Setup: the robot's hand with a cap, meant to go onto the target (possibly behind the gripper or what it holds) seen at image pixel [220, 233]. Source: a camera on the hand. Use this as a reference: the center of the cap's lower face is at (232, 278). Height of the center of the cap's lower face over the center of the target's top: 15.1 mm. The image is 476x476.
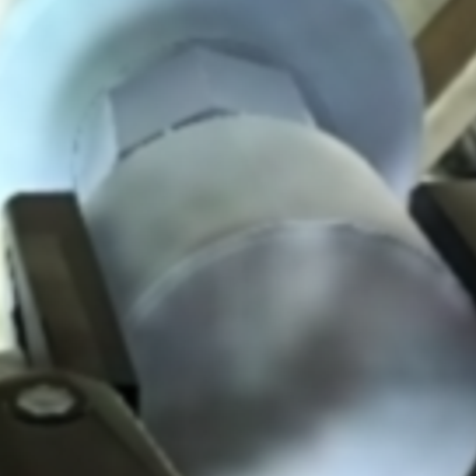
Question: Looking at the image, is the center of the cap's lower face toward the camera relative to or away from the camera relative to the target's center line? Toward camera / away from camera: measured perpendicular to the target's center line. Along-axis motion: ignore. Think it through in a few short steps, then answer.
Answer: Leading end at (232, 278), target at (220, 233)
Gap along the axis ≈ 15.1 mm
Pushed straight on, it lands at (217, 215)
Its miss has a component of 18.6 px toward the camera
Scale that way ≈ 9.14 px/mm
Offset = 18.6 / 9.14 = 2.0 mm
=> toward
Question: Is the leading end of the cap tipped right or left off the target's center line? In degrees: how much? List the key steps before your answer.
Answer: Leading end at (232, 278)
20 mm back along its center line: (281, 378)
If it were straight, that would be at (256, 379)
The difference has a component of 24.1 px right
At about 12.33 px/mm, that's 24.1 / 12.33 = 2.0 mm
Its back end leans asin(2.0 / 20) = 6° that way, so its leading end points left
=> 6 degrees left
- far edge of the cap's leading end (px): (267, 426)
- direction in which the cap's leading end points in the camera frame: [0.00, -0.37, 0.93]
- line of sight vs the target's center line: 24 degrees
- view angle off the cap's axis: 27 degrees
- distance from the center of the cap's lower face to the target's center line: 2.0 mm
